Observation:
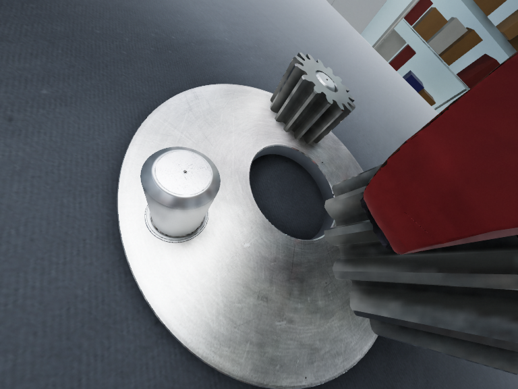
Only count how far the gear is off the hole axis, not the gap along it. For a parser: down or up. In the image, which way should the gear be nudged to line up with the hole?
up

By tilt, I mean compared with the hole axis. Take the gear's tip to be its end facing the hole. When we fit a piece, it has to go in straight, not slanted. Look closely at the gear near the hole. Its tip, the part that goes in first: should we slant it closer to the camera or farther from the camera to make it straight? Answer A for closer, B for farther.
B

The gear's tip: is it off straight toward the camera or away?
Toward, by 6°.

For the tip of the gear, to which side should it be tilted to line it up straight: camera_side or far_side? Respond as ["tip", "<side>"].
["tip", "far_side"]

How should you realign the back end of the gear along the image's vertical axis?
Tilt it up

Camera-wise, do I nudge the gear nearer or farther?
farther
